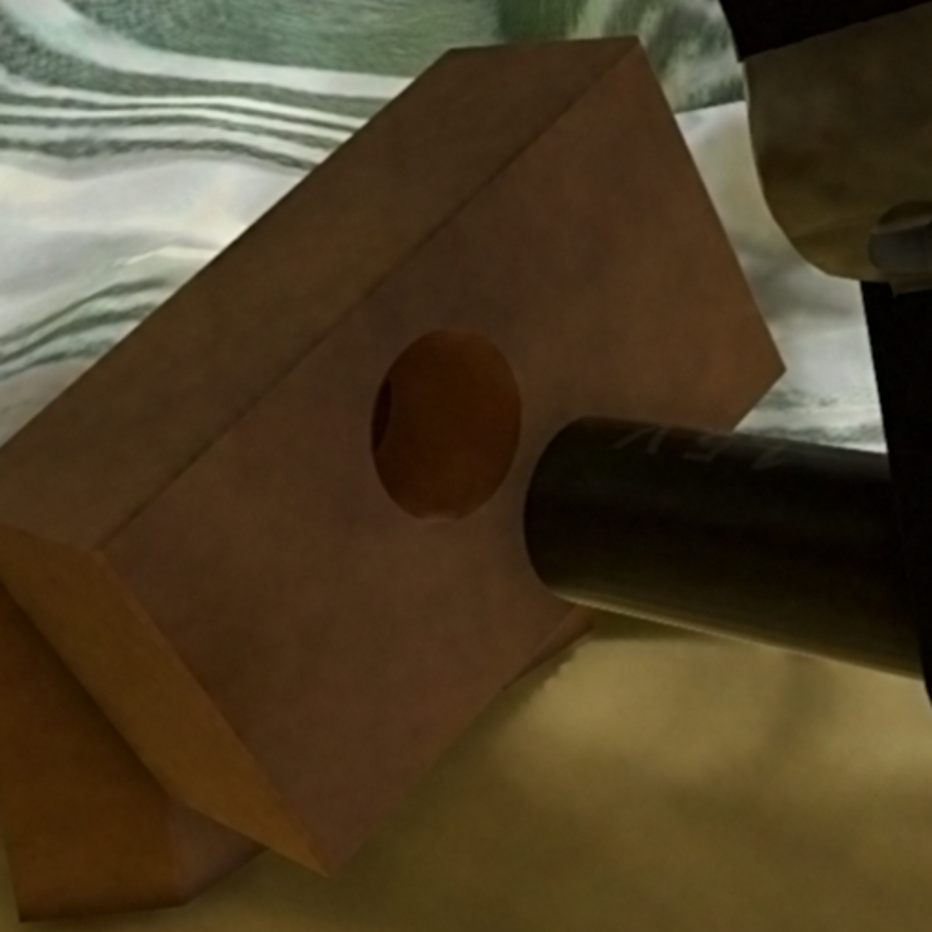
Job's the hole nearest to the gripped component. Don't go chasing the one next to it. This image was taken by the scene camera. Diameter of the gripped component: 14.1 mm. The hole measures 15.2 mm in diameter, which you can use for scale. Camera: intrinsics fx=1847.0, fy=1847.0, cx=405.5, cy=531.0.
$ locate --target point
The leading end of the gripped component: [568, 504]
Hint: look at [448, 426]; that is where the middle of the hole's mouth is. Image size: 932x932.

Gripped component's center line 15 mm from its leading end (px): [731, 534]
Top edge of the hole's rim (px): [467, 329]
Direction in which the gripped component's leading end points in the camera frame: [-0.69, -0.15, 0.70]
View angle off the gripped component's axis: 50.0°
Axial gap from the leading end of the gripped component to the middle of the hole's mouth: 10.0 mm
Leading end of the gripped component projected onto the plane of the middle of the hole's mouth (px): [483, 486]
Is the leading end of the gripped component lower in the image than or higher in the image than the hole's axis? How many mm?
4.1 mm lower
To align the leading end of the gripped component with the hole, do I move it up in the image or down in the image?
Up
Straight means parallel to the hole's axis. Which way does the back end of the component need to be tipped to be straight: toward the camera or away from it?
The back end needs to be tipped toward the camera.
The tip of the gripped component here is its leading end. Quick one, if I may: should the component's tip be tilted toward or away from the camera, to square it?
Away
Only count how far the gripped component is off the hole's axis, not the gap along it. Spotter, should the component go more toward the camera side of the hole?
Yes
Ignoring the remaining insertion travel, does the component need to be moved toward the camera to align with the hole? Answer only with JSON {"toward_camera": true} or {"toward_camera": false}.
{"toward_camera": true}
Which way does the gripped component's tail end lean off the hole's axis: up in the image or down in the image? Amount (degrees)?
1.2° up
